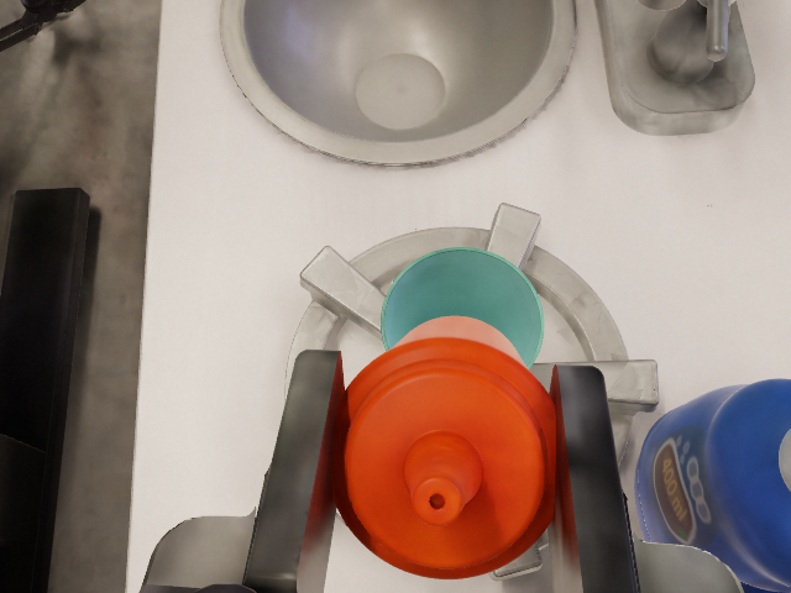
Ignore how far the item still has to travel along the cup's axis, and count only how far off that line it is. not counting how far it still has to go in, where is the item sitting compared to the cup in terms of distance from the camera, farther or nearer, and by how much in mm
nearer, 30 mm
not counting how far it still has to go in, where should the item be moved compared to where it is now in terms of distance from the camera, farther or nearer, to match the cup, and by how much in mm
farther, 30 mm
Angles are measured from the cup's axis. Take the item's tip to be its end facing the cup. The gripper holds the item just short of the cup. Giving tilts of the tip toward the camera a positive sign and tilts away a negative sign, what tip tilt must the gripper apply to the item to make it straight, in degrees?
+22°
